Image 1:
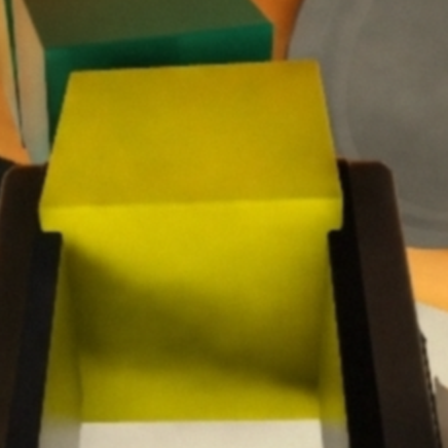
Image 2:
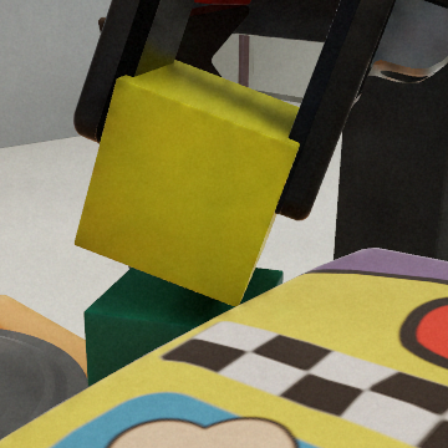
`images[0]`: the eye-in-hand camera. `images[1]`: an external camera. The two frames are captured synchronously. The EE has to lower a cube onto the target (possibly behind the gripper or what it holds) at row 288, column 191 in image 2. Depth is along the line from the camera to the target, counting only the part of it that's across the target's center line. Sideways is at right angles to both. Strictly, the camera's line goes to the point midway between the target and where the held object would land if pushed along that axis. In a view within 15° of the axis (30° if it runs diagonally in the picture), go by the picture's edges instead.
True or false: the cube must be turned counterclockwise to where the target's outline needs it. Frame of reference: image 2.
False
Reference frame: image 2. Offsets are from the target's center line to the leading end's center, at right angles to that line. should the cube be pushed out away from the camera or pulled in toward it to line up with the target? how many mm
pulled in toward the camera, 1 mm
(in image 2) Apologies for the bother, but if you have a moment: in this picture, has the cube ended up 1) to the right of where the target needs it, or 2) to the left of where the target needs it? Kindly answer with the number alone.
2
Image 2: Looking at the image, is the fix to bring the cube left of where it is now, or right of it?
The fix is to bring it right.
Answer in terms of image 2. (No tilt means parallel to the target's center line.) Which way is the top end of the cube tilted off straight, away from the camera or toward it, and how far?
Toward the camera, 5.2 degrees
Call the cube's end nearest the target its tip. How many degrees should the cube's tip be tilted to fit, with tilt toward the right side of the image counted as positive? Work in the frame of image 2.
16.8°
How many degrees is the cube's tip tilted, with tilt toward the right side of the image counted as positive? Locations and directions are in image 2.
-16.8°
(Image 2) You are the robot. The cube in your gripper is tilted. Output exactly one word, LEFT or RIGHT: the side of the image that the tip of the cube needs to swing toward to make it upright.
RIGHT
